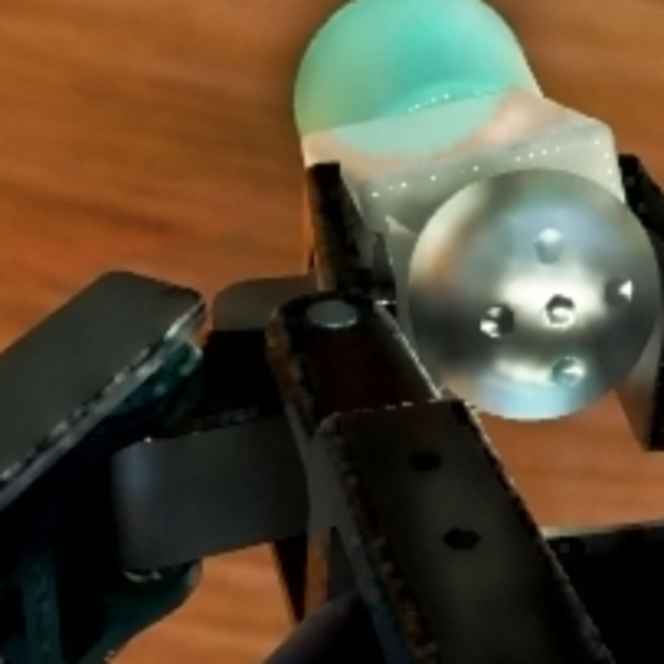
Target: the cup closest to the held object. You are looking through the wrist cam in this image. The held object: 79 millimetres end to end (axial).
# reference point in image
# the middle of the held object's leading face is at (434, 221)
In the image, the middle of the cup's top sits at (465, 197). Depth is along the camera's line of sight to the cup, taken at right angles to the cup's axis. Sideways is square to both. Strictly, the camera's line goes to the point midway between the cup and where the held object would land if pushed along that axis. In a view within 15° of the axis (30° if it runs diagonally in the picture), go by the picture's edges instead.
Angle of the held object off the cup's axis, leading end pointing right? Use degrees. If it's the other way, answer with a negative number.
-6
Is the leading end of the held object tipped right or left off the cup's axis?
Left
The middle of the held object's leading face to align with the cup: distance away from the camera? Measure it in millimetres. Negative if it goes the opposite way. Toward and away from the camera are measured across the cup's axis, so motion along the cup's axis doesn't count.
4.5
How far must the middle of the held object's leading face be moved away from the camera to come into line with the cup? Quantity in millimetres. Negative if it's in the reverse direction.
4.5
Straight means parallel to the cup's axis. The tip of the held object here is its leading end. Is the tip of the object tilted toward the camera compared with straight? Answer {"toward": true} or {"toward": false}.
{"toward": false}
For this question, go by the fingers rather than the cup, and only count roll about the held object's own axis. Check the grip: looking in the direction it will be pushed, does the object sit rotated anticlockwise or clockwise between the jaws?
It sits rotated anticlockwise between the jaws.
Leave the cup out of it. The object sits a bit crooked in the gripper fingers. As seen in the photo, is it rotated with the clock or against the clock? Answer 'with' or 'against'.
against
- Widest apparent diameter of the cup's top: 230 px
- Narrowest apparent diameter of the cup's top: 212 px
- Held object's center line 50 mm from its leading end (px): (499, 269)
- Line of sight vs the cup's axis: 21 degrees
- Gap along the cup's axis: 15.6 mm
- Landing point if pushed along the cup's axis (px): (421, 190)
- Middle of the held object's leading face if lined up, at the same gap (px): (482, 228)
